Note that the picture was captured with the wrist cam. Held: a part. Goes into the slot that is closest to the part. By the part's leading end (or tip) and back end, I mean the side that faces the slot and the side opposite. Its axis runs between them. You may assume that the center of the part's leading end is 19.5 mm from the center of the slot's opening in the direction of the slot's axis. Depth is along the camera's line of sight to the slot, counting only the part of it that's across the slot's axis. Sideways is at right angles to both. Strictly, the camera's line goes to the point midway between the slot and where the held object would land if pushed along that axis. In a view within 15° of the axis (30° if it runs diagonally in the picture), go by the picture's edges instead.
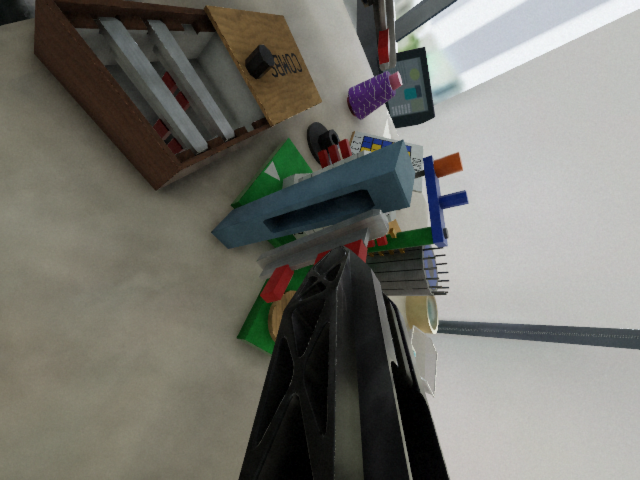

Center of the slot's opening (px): [310, 215]
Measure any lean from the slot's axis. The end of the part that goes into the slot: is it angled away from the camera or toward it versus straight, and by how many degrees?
Away from the camera, 11°
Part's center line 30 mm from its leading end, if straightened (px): [292, 286]
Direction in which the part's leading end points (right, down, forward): [0.25, -0.59, 0.77]
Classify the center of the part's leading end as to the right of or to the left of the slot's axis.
Right
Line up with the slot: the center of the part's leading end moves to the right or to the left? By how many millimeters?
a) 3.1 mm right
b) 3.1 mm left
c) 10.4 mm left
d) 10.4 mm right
c
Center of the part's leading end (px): [315, 242]
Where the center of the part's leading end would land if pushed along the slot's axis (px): [326, 220]
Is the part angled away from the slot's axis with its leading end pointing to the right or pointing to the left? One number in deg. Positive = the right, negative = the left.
-1
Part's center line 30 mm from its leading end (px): [297, 281]
